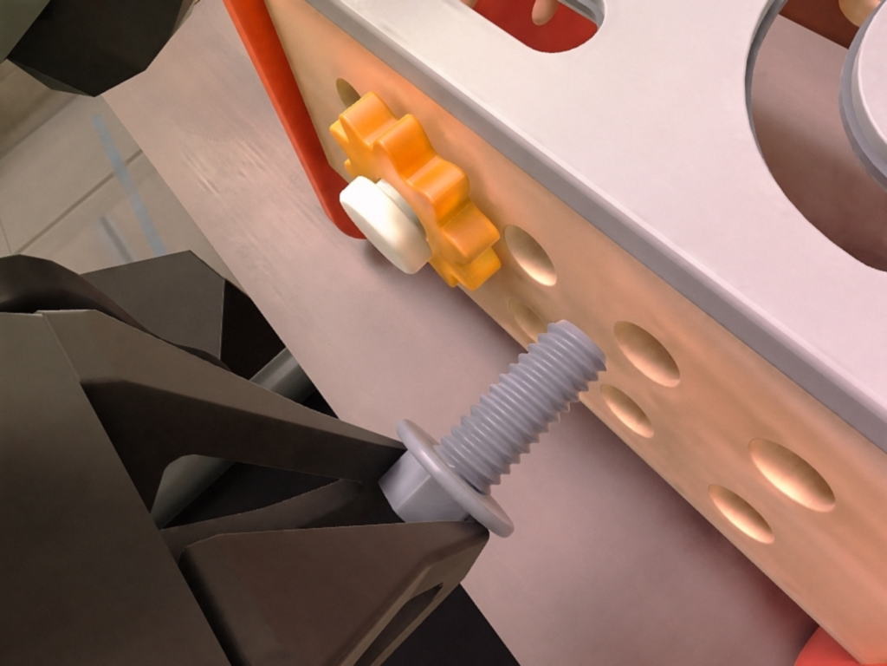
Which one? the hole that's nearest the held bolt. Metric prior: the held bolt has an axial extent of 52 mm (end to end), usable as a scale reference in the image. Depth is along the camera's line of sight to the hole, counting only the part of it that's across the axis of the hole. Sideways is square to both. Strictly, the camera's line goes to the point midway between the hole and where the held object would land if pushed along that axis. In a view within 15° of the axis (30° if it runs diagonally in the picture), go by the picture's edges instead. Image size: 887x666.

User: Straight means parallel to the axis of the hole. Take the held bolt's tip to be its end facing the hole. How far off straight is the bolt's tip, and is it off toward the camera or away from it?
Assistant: 11°, toward the camera

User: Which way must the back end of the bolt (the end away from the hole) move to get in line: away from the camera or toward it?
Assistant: Toward it

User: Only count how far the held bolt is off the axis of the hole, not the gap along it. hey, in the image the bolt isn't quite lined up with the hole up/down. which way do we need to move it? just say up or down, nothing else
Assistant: down

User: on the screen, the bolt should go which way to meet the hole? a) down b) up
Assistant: a

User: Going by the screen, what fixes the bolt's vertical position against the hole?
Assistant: Bring it lower

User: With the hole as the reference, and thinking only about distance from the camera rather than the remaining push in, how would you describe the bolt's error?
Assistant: Further from the camera than the target

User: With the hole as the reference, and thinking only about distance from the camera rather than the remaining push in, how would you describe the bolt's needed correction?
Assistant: Closer to the camera

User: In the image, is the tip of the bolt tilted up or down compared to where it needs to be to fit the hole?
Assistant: up
